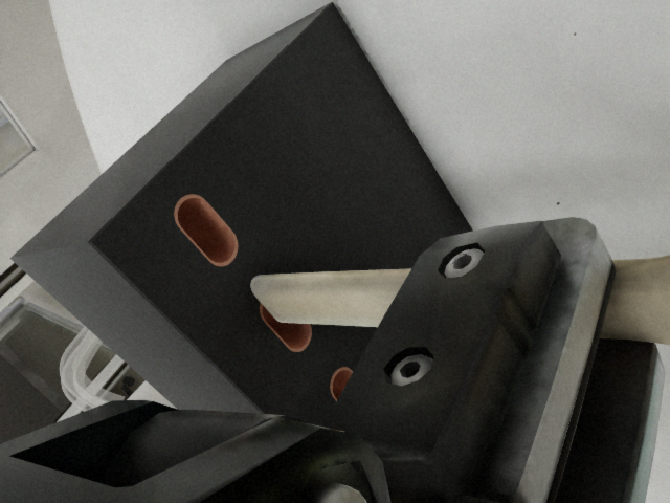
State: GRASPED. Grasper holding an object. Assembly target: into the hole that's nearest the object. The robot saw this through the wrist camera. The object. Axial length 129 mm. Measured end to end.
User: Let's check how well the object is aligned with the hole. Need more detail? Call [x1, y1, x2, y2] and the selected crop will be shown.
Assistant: [140, 170, 410, 440]
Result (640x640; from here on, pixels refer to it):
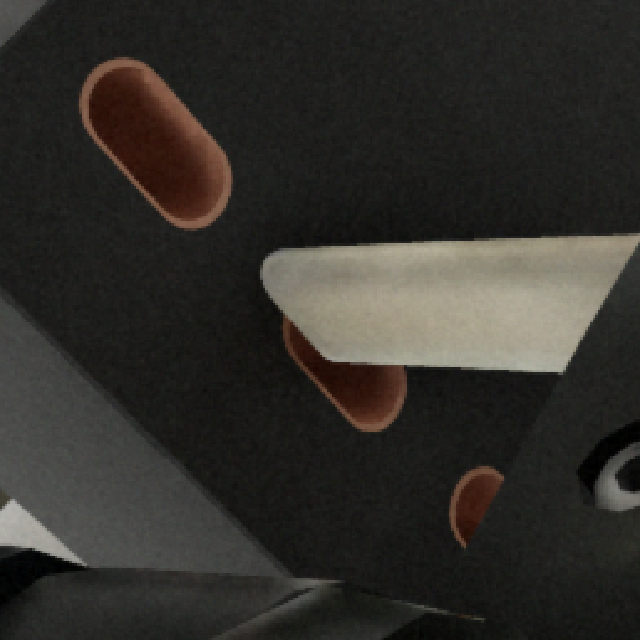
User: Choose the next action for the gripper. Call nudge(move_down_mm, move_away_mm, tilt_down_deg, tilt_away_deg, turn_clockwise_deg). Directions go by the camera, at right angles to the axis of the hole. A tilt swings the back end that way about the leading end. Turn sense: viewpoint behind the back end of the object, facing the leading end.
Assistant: nudge(4.7, 5.2, -1, 0, 0)
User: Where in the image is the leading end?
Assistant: (304, 305)
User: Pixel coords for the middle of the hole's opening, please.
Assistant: (347, 356)
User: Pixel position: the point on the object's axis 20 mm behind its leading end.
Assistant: (450, 307)
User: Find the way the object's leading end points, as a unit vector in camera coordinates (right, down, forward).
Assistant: [-0.67, 0.05, 0.74]
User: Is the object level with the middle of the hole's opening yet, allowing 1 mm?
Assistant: yes
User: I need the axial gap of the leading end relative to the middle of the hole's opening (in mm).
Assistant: 0.2
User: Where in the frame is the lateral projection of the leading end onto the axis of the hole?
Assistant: (348, 356)
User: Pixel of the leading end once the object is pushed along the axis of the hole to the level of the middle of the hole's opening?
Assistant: (303, 305)
